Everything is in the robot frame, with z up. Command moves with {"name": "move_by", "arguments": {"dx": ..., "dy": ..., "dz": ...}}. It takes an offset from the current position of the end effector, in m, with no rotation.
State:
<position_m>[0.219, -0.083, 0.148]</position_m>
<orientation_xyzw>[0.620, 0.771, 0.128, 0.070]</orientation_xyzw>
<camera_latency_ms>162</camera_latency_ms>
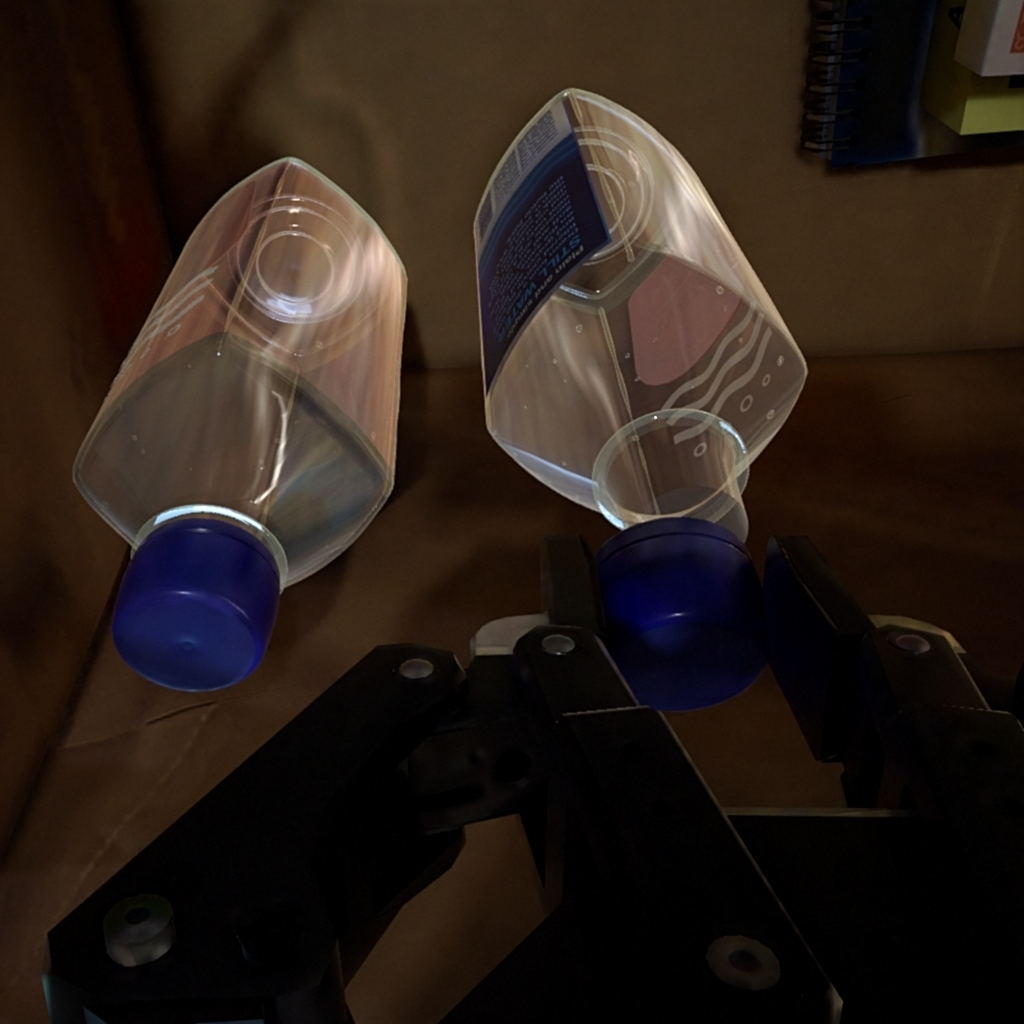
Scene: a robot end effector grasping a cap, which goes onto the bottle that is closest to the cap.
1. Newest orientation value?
[0.620, 0.771, 0.128, 0.070]

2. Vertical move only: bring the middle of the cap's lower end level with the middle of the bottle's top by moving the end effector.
{"name": "move_by", "arguments": {"dx": 0.000, "dy": 0.000, "dz": -0.008}}
